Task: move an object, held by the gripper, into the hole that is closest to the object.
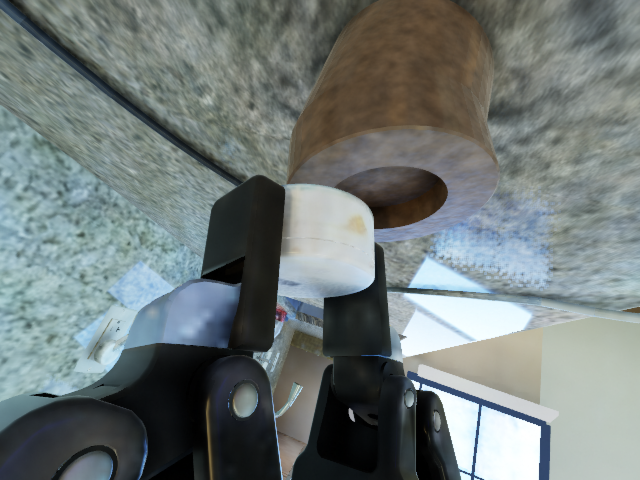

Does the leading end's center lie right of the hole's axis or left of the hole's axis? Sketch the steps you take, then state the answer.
Leading end at [307, 222], hole at [385, 203]
Gap along the axis ≈ 15.9 mm
Pushed straight in, it lands at [309, 180]
Its miss has a component of 75.0 px left
Scale that way ≈ 2.83 px/mm
Offset = 75.0 / 2.83 = 26.5 mm
Final answer: Left
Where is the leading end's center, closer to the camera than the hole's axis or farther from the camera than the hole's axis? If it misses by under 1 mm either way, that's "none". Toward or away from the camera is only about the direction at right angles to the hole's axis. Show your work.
Leading end at [307, 222], hole at [385, 203]
Gap along the axis ≈ 15.9 mm
Pushed straight in, it lands at [309, 180]
Its miss has a component of 25.3 px closer to the camera
Scale that way ≈ 1.57 px/mm
Offset = 25.3 / 1.57 = 16.1 mm
Final answer: Closer
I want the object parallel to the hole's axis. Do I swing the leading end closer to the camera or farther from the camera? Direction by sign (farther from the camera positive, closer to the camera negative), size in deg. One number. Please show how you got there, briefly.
Leading end at [307, 222]
10 mm back along its center line: [305, 252]
If it were straight, that would be at [305, 252]
The difference has a component of 0.3 px closer to the camera
At about 1.33 px/mm, that's 0.3 / 1.33 = 0.2 mm
Its tail end leans asin(0.2 / 10) = 1° that way, so its leading end points farther from the camera
Final answer: -1
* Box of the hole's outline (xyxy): [327, 166, 447, 228]
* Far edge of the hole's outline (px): [379, 228]
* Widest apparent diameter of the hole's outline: 121 px
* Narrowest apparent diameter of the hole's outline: 62 px
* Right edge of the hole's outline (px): [445, 201]
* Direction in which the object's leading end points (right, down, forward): [0.03, -0.90, 0.43]
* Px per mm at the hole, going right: 2.7
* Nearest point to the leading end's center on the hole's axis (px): [387, 242]
